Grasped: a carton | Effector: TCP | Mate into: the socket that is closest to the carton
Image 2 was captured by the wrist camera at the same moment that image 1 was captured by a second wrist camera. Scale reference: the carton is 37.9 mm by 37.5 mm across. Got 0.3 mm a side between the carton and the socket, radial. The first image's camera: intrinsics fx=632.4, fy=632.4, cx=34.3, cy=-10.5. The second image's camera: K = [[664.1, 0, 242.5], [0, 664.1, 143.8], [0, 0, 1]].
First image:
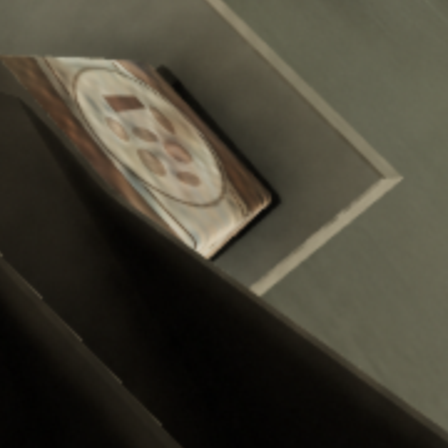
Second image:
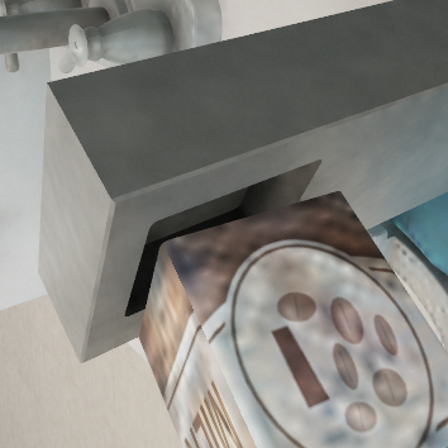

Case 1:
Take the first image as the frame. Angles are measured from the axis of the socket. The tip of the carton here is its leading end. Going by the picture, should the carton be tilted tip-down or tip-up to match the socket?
tip-down
